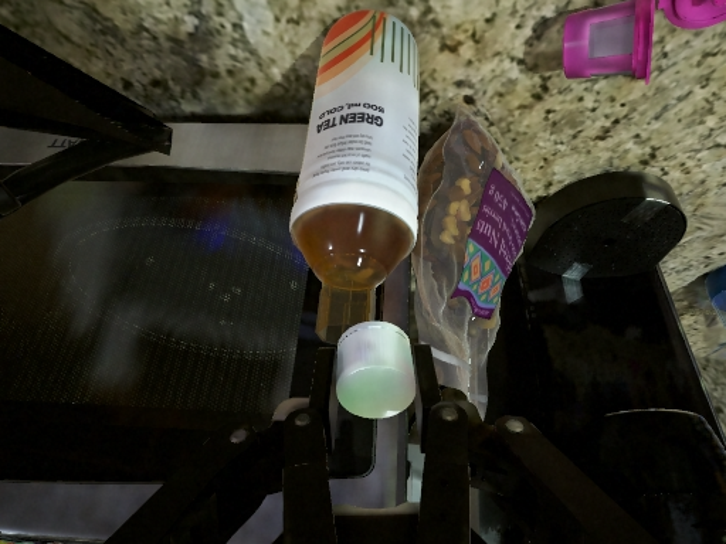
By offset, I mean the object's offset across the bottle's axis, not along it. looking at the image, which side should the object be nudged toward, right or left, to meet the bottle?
left
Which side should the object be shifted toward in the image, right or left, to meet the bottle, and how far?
Left, 12.7 mm
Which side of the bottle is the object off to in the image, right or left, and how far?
Right, 12.7 mm
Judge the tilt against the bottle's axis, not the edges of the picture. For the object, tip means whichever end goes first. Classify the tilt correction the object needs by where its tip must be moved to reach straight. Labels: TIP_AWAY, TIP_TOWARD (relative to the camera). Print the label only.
TIP_TOWARD
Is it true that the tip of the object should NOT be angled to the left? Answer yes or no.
yes
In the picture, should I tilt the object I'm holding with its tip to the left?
No
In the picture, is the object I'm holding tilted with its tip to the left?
Yes
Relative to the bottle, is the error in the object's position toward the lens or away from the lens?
Toward the lens
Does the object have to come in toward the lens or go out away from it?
out
